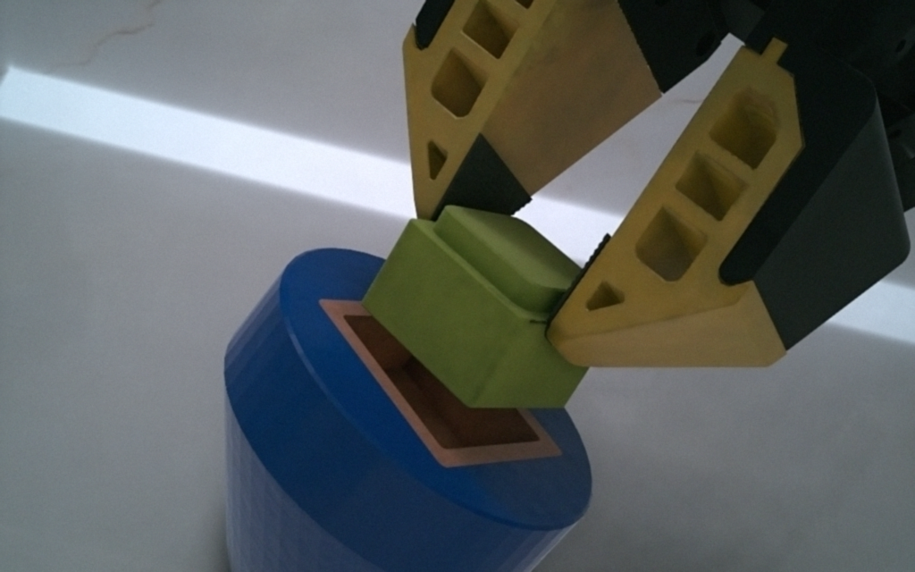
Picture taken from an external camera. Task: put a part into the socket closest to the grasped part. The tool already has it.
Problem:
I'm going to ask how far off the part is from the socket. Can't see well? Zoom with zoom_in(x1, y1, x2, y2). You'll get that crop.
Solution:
zoom_in(270, 150, 620, 500)
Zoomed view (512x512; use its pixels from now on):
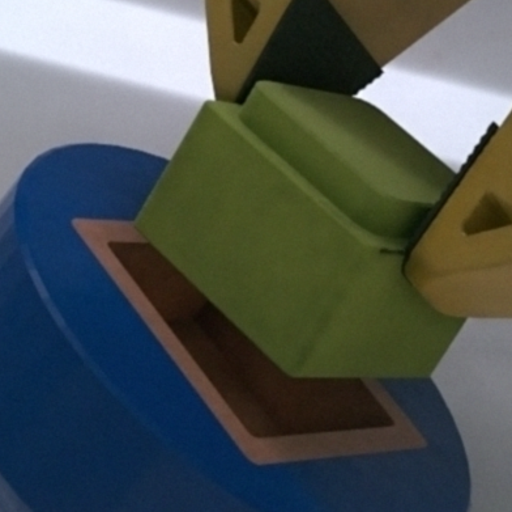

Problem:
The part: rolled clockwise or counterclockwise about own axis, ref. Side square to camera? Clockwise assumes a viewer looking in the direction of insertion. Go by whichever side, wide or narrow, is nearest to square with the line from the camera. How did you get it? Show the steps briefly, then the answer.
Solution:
Across its leading end, its midline runs from (206, 230) to (364, 378)
Square to the camera, that would run from (178, 237) to (388, 367)
So it's rolled about 31° clockwise
Answer: clockwise

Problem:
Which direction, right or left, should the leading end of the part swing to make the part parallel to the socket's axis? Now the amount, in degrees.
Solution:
left, 8°

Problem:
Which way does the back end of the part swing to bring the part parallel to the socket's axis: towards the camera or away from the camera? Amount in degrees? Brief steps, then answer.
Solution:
If it were straight, the part would be seen about 66° from end-on
It's seen about 70° from end-on
Its back end leans 70 - 66 = 4° away from the camera, so its leading end points towards the camera
Answer: towards, 4°

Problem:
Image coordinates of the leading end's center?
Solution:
(283, 302)

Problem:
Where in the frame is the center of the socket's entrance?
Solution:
(254, 335)

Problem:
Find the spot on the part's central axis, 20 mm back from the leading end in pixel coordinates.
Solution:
(361, 174)

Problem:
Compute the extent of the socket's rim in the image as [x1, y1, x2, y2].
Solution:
[103, 241, 398, 438]

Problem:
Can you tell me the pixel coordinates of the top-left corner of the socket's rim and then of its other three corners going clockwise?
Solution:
(103, 241), (255, 246), (398, 426), (252, 438)

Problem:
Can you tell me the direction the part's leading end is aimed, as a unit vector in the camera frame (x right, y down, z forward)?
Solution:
[-0.49, 0.82, 0.30]

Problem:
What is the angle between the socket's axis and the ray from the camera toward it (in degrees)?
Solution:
65°

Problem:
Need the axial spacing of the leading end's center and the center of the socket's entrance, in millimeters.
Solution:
6.1 mm

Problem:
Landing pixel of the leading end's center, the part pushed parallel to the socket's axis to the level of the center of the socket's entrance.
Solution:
(254, 335)

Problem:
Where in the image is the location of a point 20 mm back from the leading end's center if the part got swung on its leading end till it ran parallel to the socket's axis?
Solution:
(378, 191)

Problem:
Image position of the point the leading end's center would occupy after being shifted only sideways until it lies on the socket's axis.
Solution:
(282, 302)

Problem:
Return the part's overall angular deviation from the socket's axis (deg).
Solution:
9°
